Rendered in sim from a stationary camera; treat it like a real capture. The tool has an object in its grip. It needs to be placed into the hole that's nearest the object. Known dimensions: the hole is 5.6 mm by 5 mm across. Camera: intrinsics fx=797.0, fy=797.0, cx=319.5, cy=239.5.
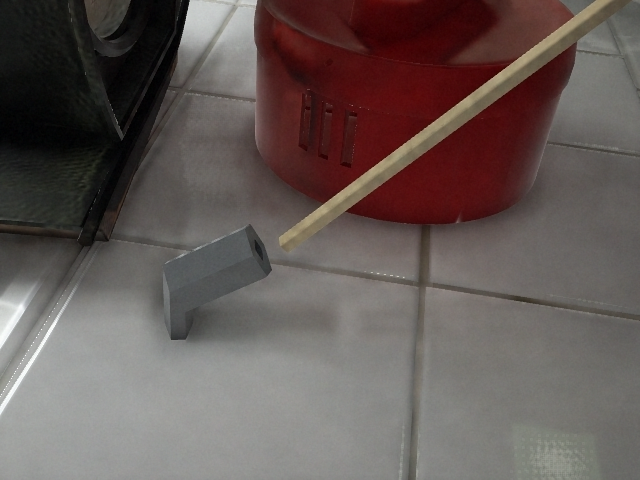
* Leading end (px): (283, 245)
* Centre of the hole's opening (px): (258, 249)
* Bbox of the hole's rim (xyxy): [254, 237, 263, 262]
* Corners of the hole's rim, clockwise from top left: (254, 237), (262, 249), (263, 262), (255, 250)
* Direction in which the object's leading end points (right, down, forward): [-0.76, 0.56, 0.32]
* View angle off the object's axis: 69 deg
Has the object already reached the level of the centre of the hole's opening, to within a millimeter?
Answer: No
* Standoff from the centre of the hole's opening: 7 mm
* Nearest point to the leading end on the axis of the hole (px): (280, 240)
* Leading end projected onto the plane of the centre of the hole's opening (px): (261, 254)
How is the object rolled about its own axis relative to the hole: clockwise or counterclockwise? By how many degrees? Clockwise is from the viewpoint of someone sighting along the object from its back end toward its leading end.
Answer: Unclear from this view: somewhere between 13 deg clockwise and 18 deg counterclockwise. A closer look or another angle would help.
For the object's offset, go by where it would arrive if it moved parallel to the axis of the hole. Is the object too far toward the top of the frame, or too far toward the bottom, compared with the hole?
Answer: Too far toward the bottom
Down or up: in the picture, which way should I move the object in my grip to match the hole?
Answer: up
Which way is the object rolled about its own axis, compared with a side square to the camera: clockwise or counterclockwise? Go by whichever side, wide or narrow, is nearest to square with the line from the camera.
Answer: Counterclockwise
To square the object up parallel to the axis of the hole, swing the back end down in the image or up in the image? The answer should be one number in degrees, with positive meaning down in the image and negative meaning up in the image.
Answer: 12
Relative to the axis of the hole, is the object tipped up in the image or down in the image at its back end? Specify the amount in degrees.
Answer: Up, 12 deg
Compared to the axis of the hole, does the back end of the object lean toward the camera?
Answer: Yes
